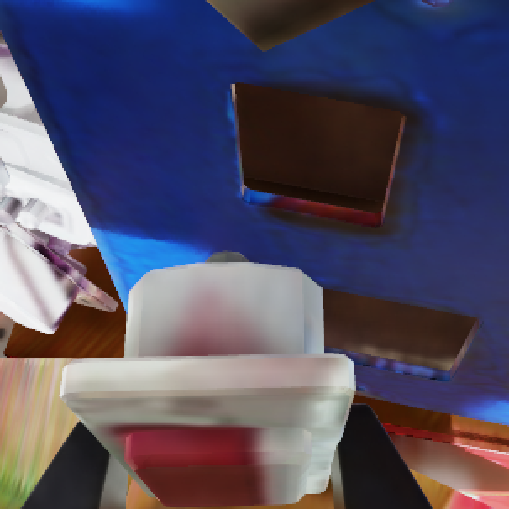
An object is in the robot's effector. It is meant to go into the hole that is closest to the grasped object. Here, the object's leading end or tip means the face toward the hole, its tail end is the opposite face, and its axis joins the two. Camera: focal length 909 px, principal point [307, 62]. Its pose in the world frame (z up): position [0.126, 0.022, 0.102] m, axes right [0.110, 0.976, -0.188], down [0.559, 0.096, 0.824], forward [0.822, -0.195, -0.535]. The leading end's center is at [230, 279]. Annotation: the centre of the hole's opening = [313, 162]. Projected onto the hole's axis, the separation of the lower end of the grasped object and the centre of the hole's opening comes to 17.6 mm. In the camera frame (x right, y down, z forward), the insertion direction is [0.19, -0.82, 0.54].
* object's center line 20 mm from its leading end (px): [227, 468]
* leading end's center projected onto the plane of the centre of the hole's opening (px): [263, 144]
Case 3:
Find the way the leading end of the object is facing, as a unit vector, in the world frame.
[-0.03, -0.22, -0.98]
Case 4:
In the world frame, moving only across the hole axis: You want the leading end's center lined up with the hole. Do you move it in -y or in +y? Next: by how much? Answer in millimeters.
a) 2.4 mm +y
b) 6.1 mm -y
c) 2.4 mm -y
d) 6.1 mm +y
d
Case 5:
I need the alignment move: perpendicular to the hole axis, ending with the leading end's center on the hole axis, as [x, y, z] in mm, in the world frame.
[3.2, 6.1, 0.0]
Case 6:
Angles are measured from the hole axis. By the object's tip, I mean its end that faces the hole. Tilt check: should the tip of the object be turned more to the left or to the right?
right
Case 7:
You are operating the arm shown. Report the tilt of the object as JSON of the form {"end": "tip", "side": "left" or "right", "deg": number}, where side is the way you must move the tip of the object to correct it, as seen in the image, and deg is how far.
{"end": "tip", "side": "right", "deg": 12.7}
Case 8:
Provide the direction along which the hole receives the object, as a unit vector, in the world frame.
[0.00, 0.00, -1.00]
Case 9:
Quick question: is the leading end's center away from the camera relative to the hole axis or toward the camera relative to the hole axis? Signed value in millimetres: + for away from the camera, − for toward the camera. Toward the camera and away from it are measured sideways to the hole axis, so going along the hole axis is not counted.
-1.7
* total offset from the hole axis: 6.9 mm
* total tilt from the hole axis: 12.8°
